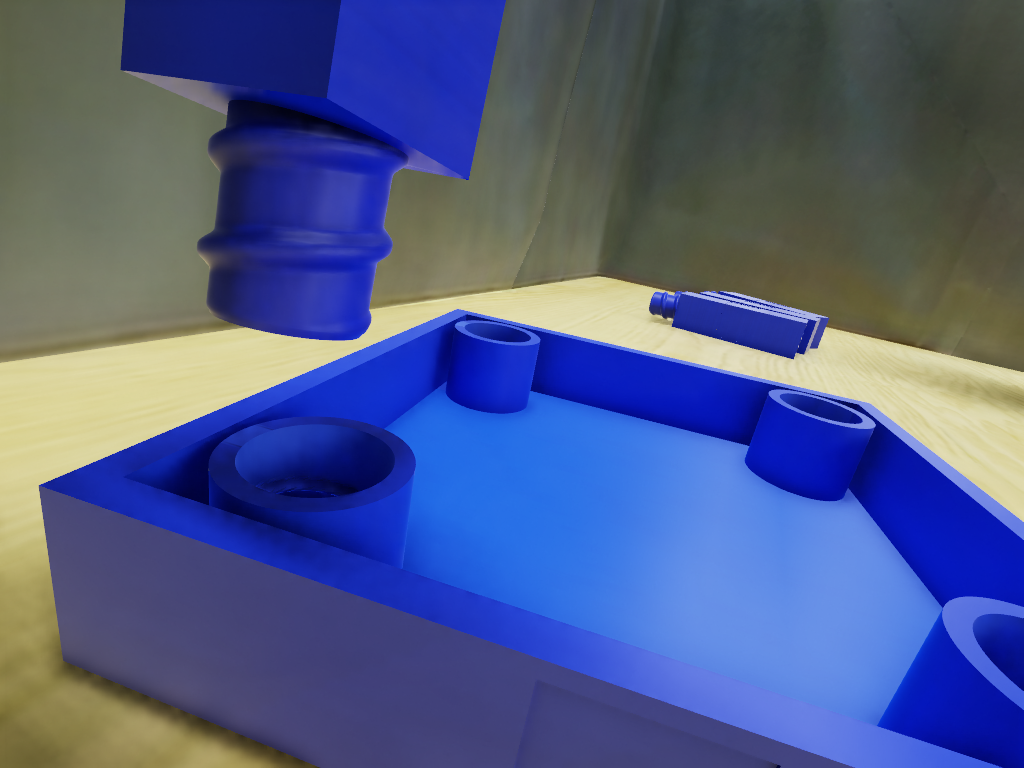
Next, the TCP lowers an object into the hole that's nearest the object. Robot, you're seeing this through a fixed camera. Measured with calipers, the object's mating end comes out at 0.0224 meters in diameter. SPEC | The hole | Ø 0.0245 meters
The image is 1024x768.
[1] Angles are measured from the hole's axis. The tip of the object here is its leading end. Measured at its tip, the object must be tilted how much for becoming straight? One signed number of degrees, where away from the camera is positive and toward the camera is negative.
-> +5.4°
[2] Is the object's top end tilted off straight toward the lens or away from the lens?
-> Away from the lens, 5.4 degrees.
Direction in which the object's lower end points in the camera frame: [-0.23, 0.95, 0.20]
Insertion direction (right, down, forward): [-0.17, 0.93, 0.32]
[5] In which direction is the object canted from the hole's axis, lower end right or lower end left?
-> Left
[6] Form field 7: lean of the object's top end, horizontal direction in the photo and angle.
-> Right, 5.5°
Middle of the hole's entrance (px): x=319, y=456
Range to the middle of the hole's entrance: 9.2 cm
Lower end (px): x=291, y=322
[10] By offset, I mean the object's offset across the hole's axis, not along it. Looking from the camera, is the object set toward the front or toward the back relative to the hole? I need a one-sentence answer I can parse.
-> It is set toward the front.
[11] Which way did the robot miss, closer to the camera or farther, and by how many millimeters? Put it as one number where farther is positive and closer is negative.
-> -5.0 mm
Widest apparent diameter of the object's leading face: 164 px
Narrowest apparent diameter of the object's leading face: 26 px
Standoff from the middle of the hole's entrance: 23.7 mm
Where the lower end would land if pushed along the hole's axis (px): x=285, y=472
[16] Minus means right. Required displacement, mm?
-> -4.9 mm
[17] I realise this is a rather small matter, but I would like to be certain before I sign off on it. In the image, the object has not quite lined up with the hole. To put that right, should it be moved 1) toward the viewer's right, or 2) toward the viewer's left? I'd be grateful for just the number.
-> 1
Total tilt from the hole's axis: 7.7°
